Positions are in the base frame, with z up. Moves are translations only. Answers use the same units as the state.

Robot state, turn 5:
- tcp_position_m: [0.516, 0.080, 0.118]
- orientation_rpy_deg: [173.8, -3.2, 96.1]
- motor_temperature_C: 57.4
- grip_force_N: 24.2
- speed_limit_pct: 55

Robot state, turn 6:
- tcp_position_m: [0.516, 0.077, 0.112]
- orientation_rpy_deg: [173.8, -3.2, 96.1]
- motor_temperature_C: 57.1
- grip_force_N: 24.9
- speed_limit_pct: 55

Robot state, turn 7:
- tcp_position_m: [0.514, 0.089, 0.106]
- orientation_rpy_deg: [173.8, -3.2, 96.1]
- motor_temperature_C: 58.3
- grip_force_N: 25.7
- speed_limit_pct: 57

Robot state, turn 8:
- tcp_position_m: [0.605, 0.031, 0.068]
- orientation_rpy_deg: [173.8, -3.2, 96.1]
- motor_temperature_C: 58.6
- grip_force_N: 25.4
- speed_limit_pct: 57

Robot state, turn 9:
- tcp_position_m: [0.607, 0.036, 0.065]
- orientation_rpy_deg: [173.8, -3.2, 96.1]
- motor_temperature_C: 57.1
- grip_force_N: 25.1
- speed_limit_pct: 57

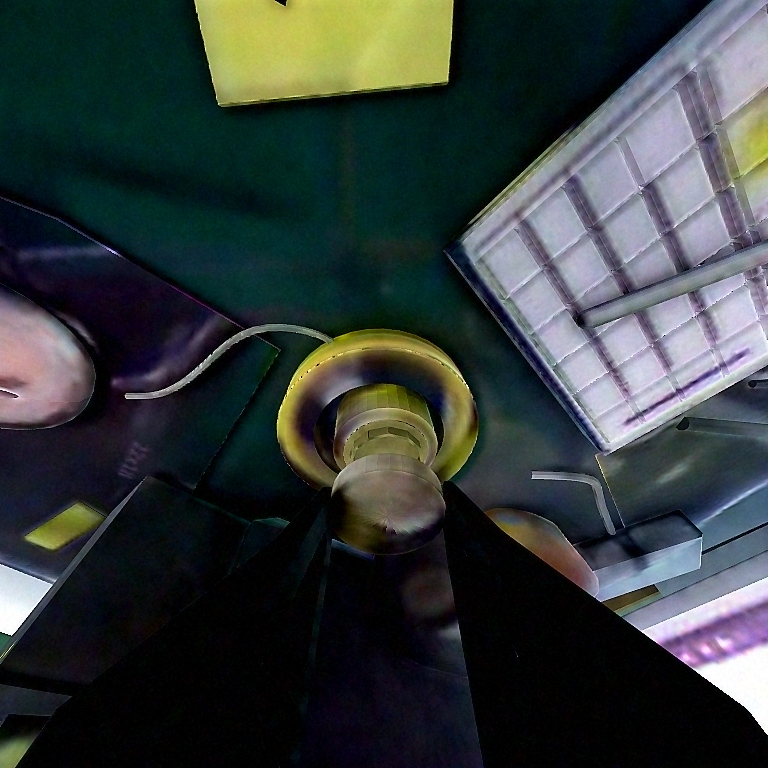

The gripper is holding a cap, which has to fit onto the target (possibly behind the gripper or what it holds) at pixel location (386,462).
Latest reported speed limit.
57%
